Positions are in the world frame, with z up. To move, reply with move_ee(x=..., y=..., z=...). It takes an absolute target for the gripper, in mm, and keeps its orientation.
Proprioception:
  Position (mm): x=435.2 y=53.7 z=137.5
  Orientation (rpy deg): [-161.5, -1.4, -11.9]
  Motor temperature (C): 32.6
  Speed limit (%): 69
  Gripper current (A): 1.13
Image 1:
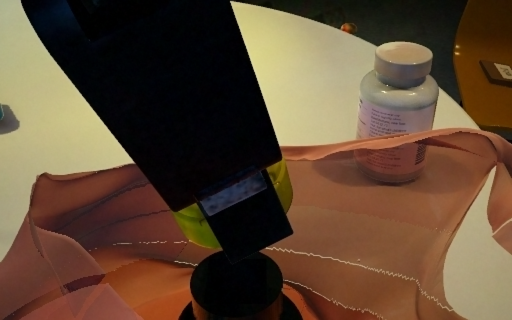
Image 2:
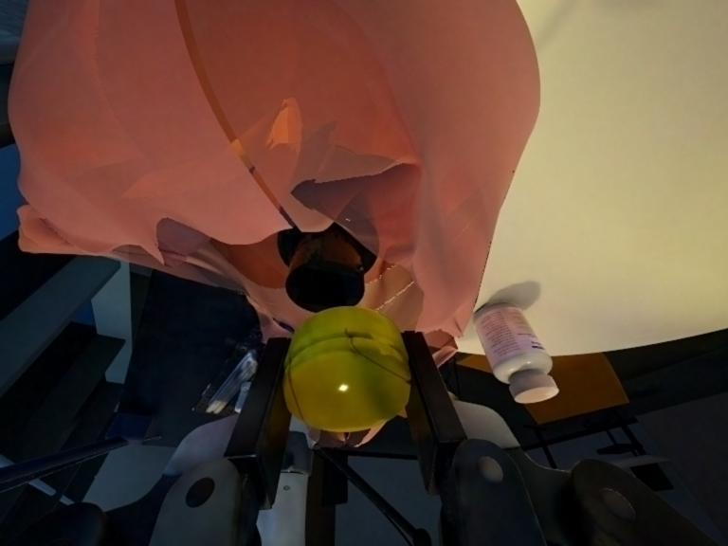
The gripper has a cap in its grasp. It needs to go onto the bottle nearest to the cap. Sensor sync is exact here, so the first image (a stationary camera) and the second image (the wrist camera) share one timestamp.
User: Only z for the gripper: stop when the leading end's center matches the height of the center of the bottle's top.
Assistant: move_ee(x=435.2, y=53.7, z=111.0)
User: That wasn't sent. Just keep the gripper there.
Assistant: move_ee(x=435.2, y=53.7, z=137.5)
